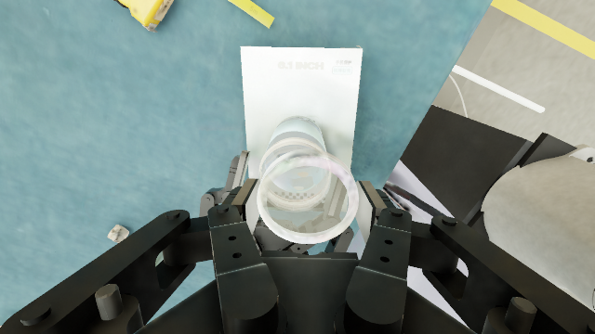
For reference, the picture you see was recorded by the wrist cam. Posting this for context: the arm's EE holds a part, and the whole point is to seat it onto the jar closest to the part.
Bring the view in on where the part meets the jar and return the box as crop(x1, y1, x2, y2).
crop(220, 110, 390, 280)
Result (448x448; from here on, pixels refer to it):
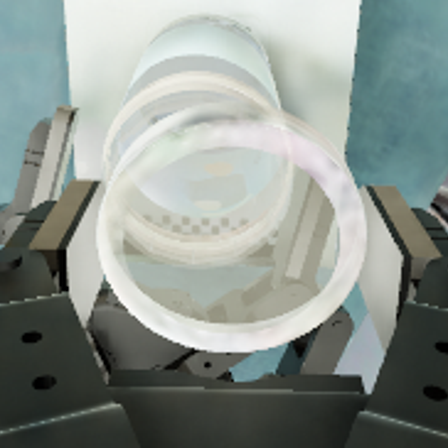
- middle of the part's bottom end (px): (231, 220)
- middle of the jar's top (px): (196, 184)
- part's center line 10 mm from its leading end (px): (231, 244)
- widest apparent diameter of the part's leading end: 254 px
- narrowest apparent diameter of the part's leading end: 222 px
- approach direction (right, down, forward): [0.02, -0.39, 0.92]
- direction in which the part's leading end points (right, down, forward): [0.02, -0.39, 0.92]
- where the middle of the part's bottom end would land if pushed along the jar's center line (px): (228, 156)
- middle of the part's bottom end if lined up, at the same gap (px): (192, 253)
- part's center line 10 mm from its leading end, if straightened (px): (232, 244)
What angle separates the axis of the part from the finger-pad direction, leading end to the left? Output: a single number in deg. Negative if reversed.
0
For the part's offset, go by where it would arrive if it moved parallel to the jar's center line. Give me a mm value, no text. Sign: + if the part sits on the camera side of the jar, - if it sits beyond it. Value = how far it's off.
8.6
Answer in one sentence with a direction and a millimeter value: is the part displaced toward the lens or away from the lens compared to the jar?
It is displaced 8.6 mm toward the lens.
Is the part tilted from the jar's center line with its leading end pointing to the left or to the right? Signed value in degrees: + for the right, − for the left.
0
